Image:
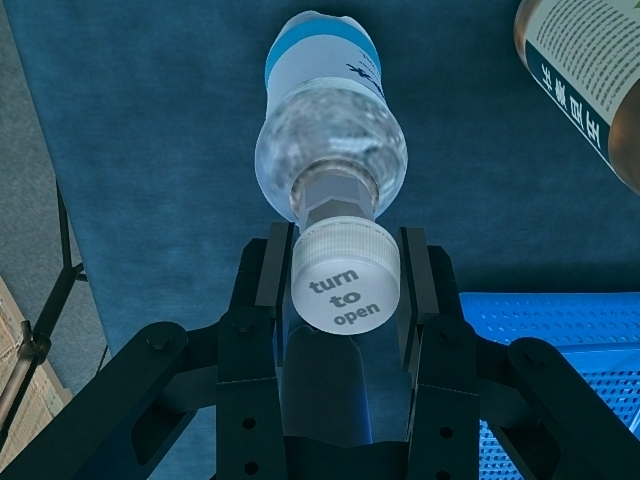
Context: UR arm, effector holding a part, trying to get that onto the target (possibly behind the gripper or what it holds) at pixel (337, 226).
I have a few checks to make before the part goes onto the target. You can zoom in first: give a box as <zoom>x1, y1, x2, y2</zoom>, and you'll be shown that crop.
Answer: <zoom>250, 100, 490, 340</zoom>
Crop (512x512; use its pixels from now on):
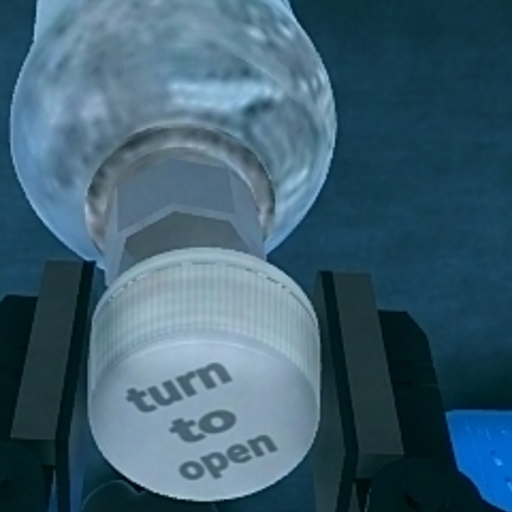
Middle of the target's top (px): (186, 270)
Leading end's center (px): (204, 340)
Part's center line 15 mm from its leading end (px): (203, 414)
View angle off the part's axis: 39°
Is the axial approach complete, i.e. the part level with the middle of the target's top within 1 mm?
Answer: No
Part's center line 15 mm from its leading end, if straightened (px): (211, 413)
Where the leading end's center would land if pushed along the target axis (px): (192, 225)
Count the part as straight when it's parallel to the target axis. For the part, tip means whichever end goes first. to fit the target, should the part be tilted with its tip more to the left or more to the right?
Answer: left
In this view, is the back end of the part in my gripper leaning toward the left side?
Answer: Yes
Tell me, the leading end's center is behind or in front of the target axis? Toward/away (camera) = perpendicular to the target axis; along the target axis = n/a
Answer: In front
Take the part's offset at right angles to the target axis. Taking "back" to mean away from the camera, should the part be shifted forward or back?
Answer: back
